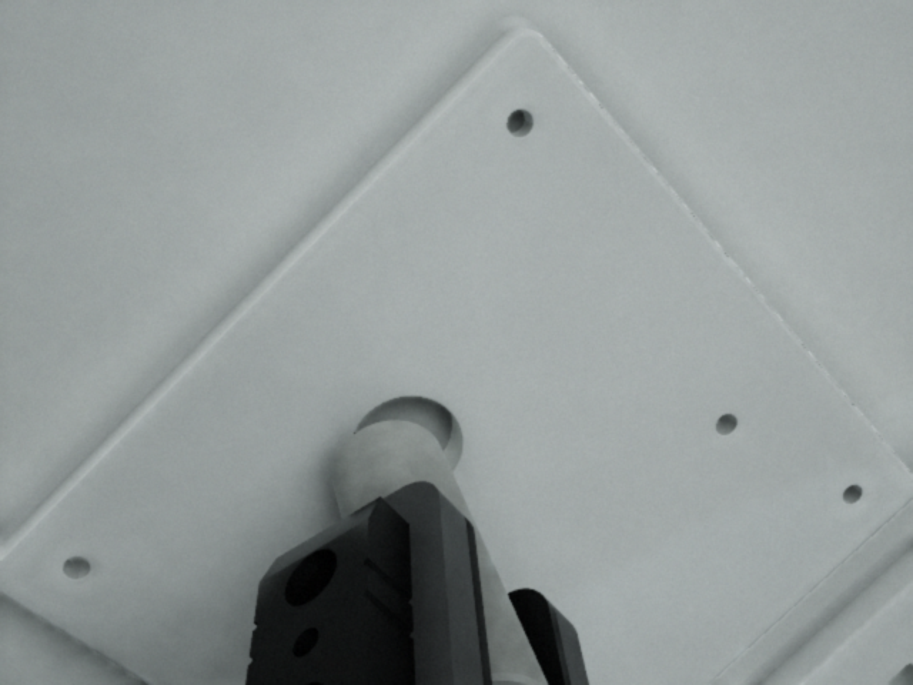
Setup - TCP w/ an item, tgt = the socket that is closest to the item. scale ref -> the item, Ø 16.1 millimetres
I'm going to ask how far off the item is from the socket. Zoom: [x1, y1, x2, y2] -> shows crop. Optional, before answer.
[200, 300, 490, 590]
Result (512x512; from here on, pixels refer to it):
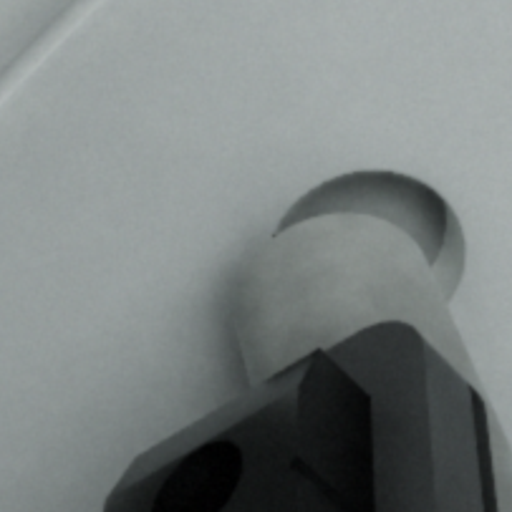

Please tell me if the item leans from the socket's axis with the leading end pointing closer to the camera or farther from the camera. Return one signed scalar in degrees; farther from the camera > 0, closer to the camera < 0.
-6

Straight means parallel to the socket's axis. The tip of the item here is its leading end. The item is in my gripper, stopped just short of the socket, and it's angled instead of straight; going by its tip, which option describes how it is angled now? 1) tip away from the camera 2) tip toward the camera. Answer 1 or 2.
2

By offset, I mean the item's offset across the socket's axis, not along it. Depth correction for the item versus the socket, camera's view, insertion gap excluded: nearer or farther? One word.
farther

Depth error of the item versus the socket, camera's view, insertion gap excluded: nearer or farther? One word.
nearer

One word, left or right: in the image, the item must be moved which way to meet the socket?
right

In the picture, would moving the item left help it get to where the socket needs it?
No

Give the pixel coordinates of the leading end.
(332, 296)

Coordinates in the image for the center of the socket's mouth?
(366, 264)

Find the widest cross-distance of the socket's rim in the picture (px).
202

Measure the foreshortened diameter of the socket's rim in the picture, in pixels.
175

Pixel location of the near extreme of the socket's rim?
(335, 179)

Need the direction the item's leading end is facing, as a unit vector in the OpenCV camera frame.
[-0.25, -0.43, 0.87]

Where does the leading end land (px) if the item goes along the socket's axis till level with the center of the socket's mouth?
(316, 248)
